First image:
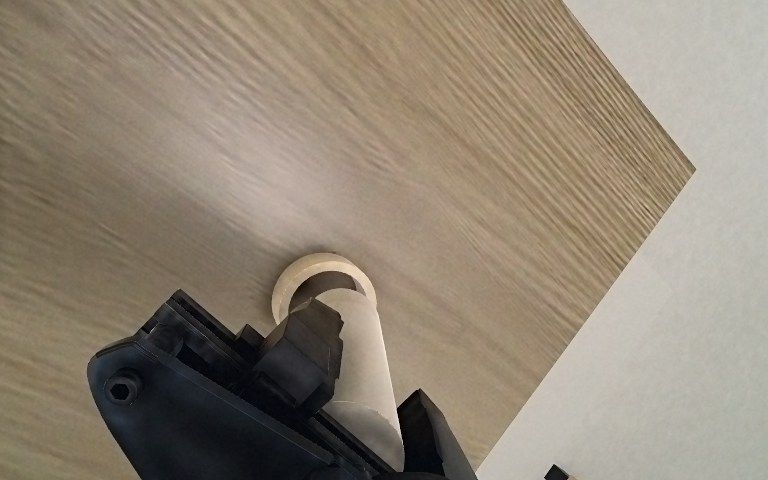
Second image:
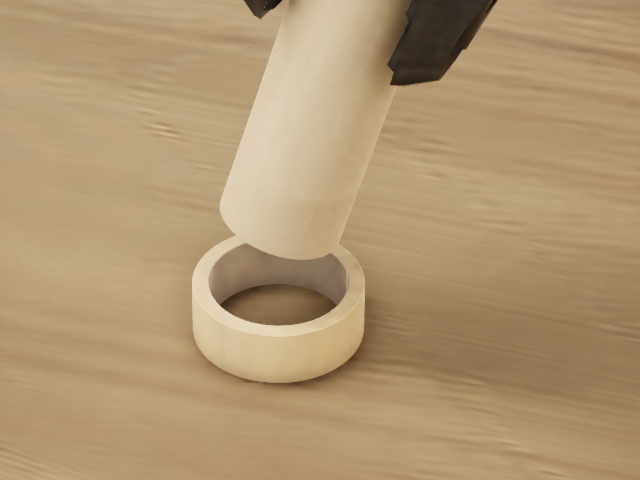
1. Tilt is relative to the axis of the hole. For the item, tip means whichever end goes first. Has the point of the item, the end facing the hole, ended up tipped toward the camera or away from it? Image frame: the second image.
Toward the camera
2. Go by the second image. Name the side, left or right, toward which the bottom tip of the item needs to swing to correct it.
right
